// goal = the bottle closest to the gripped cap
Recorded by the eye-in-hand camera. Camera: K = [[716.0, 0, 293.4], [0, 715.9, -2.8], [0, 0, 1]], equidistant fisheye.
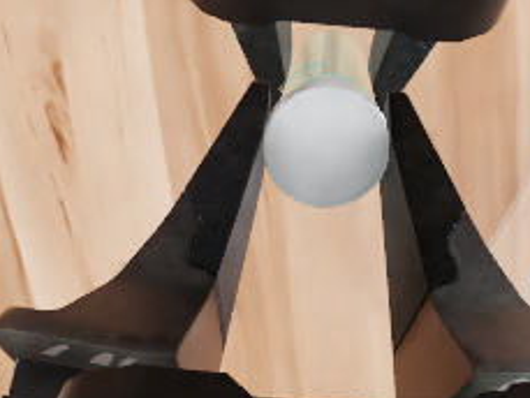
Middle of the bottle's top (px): (327, 122)
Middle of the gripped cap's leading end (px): (326, 140)
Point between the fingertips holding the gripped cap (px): (327, 101)
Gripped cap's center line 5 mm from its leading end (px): (326, 146)
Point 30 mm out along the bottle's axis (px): (327, 167)
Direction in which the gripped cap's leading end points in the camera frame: [0.03, -0.06, 1.00]
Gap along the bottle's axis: 9 mm
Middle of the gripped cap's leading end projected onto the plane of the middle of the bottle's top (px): (326, 128)
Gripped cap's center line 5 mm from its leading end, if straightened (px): (325, 147)
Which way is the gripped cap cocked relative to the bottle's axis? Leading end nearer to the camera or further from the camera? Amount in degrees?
3 deg further
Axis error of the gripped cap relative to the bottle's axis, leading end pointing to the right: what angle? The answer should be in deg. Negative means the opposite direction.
-1
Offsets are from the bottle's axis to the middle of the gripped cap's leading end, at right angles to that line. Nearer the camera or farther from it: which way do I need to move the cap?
Nearer the camera.
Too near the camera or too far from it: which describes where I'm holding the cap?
Too far from it.
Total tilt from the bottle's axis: 3 deg
